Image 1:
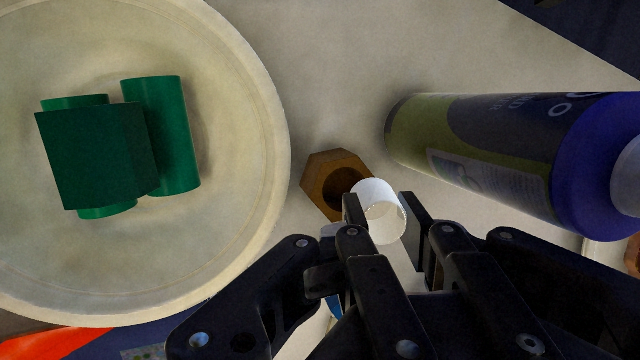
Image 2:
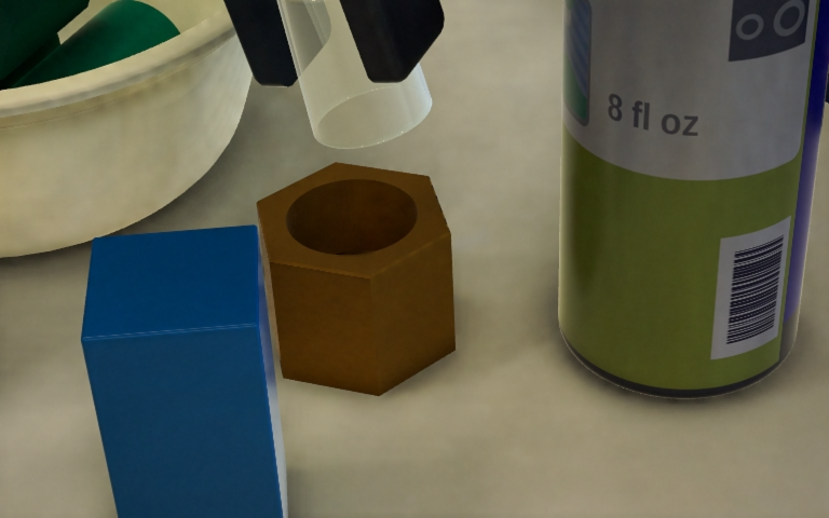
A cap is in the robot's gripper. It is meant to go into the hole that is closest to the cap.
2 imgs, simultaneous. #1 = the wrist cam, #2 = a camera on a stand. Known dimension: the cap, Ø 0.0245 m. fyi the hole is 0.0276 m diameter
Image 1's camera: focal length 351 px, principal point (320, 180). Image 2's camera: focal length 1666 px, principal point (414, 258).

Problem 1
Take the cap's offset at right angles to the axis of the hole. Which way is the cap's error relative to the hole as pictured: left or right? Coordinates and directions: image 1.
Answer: Right
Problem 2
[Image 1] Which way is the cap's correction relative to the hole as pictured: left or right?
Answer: Left
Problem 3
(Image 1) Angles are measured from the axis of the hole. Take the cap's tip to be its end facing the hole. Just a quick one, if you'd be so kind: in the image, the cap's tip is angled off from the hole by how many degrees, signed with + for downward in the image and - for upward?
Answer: -2.1°
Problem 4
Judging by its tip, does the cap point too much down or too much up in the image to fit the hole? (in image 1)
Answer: up
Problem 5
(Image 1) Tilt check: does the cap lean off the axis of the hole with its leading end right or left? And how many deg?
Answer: right, 12.5°
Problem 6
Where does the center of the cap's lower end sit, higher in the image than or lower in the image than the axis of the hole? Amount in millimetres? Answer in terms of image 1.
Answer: higher, 0.9 mm
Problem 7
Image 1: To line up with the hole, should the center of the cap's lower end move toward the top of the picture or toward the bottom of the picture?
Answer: down
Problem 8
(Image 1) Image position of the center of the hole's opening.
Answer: (344, 189)
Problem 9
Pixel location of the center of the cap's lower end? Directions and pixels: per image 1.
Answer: (371, 199)
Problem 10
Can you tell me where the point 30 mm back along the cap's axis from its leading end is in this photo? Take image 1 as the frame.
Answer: (383, 222)
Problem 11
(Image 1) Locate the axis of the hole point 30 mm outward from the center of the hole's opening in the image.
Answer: (363, 205)
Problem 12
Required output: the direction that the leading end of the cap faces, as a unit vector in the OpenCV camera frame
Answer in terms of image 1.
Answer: [-0.04, -0.28, 0.96]
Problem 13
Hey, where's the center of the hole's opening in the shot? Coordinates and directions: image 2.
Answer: (351, 215)
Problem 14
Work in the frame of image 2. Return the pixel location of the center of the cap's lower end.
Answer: (372, 116)
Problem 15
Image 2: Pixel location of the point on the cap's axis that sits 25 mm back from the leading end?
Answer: (337, 4)
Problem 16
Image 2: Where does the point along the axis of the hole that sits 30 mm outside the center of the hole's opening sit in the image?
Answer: (341, 91)
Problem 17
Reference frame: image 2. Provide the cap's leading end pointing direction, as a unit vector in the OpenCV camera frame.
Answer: [0.25, 0.82, 0.51]
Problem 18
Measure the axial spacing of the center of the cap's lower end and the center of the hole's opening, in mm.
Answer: 25.2 mm
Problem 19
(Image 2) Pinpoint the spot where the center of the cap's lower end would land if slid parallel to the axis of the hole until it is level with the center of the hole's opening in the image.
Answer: (379, 220)
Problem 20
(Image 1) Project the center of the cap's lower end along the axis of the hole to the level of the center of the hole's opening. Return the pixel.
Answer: (354, 187)
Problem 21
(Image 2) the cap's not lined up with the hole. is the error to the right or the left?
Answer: to the right
